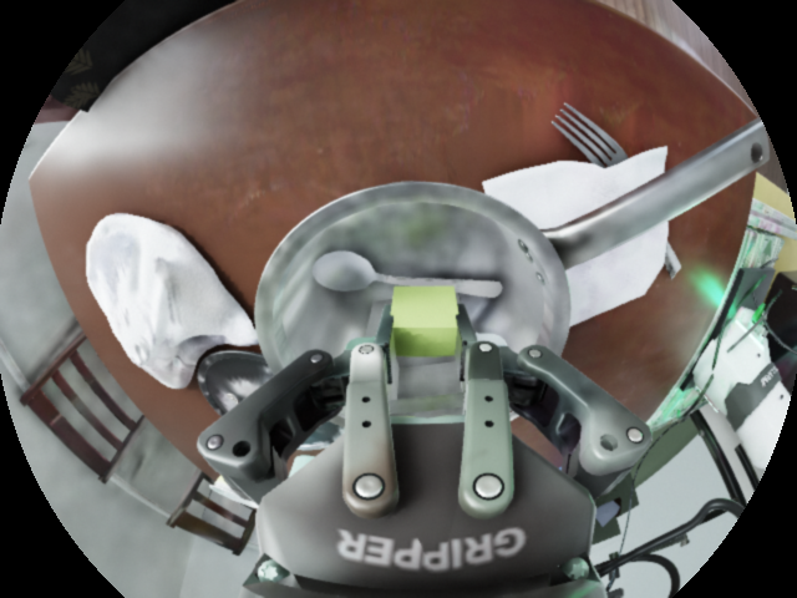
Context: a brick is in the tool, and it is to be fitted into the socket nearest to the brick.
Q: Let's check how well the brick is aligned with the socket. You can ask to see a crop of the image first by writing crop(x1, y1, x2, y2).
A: crop(330, 280, 490, 440)
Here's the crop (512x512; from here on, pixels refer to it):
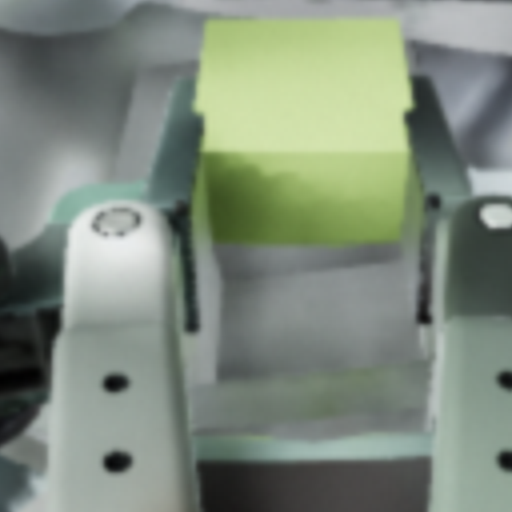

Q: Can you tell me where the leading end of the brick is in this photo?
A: (302, 188)

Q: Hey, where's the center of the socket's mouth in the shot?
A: (306, 287)

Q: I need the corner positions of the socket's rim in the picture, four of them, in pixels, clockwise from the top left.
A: (205, 226), (403, 201), (428, 359), (190, 384)

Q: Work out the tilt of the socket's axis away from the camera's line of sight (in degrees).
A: 44°

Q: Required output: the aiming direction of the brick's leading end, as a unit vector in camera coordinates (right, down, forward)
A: [0.05, 0.80, 0.60]

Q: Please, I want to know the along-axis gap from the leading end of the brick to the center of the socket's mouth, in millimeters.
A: 4.6 mm

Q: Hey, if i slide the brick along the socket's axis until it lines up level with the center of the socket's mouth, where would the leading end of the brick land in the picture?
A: (306, 209)

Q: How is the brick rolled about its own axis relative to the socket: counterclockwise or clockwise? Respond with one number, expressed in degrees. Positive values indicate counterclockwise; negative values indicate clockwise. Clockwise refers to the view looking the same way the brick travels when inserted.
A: -1

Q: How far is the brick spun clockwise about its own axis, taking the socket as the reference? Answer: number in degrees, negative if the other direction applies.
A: 1

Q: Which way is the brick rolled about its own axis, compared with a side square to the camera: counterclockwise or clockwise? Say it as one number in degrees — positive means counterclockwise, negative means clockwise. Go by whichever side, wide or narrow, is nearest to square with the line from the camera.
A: 1

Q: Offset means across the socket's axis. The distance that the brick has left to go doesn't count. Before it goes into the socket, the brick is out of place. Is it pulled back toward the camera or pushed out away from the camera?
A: Pushed out

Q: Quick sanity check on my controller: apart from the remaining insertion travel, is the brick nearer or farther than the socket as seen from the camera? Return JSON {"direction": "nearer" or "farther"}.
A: {"direction": "farther"}

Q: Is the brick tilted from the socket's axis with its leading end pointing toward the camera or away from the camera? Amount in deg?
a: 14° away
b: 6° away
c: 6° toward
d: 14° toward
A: b

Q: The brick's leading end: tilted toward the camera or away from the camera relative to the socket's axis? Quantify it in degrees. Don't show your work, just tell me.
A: Away, 6°

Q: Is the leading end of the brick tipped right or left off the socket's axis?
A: Left

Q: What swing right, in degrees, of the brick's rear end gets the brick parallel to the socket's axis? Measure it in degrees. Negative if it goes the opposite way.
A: -8

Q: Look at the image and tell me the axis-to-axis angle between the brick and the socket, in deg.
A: 10°
